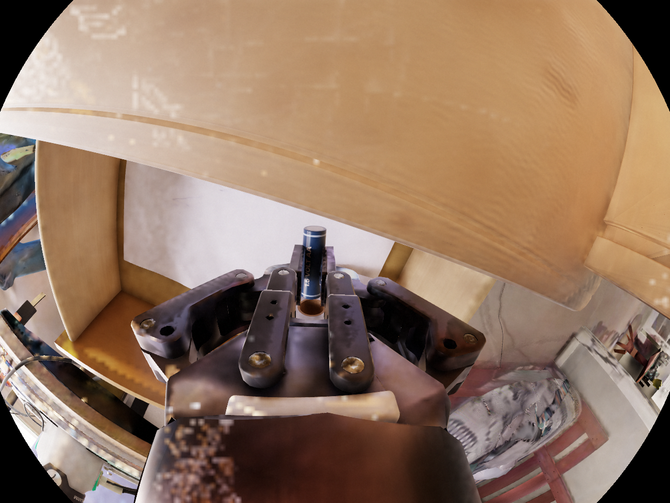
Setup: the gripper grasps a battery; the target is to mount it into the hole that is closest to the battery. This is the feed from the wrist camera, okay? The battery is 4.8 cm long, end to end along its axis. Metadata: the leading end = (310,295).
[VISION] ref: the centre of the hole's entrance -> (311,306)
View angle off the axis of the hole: 52°
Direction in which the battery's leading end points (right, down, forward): [-0.08, 0.93, 0.36]
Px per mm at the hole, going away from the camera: 0.9
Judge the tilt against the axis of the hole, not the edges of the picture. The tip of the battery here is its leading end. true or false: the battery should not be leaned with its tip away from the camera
false
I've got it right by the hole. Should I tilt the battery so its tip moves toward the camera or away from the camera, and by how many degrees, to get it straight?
Tip away from the camera, 4°
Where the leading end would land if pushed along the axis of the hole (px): (310,305)
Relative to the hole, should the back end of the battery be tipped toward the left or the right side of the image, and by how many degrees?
Toward the left side, 2 degrees
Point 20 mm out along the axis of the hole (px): (312,282)
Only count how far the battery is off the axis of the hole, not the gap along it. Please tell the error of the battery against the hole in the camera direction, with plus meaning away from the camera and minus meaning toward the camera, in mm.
+1.9 mm
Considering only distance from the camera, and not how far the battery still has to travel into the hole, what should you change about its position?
Move it closer to the camera
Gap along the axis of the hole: 8.3 mm
